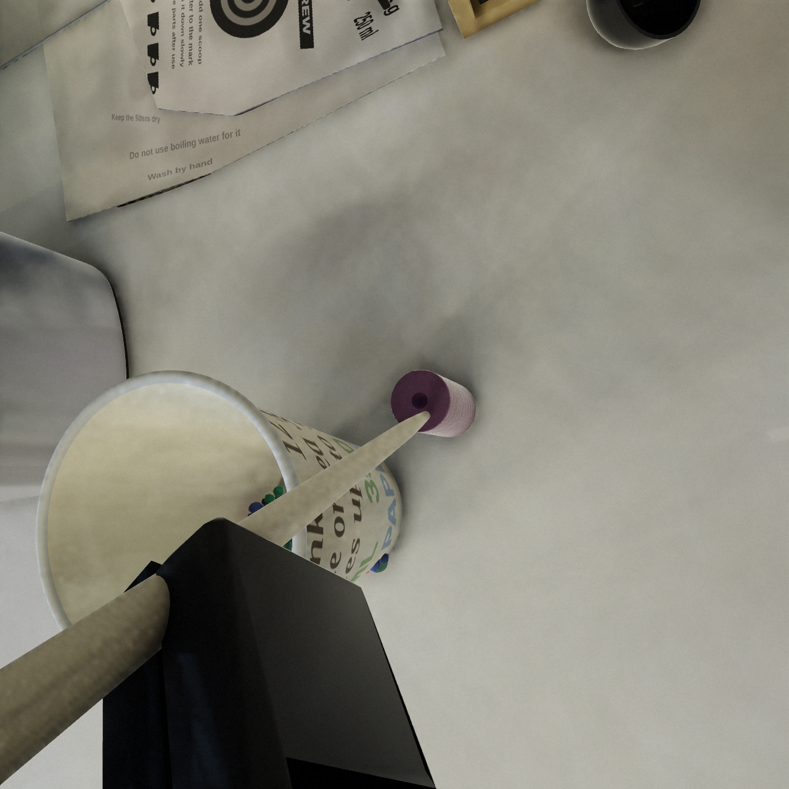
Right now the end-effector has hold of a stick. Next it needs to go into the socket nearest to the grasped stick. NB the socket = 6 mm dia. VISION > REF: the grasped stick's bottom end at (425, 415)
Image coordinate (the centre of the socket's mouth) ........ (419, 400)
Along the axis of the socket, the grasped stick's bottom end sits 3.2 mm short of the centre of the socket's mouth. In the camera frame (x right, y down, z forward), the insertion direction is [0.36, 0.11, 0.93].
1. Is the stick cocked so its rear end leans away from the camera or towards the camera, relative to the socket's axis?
towards
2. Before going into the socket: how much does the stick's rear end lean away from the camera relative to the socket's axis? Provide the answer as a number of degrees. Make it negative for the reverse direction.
-13.4
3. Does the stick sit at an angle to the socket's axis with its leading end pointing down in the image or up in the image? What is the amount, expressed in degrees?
6.2° up
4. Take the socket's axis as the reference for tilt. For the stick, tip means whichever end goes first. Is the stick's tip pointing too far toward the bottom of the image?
No
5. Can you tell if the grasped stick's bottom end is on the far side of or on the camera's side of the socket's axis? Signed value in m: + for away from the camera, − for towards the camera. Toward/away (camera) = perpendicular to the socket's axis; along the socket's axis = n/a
-0.0048
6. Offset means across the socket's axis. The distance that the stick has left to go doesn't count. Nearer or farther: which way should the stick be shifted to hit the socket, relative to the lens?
Farther
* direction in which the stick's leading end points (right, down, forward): [0.17, -0.06, 0.98]
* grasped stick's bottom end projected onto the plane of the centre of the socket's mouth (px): (428, 416)
